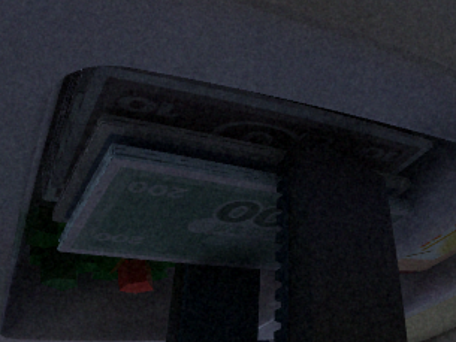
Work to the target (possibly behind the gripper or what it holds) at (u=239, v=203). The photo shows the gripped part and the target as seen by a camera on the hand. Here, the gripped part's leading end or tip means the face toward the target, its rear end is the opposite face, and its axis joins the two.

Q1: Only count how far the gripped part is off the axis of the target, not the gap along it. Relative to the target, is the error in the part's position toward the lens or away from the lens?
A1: Away from the lens

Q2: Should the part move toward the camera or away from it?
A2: toward

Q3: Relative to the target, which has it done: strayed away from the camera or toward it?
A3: away
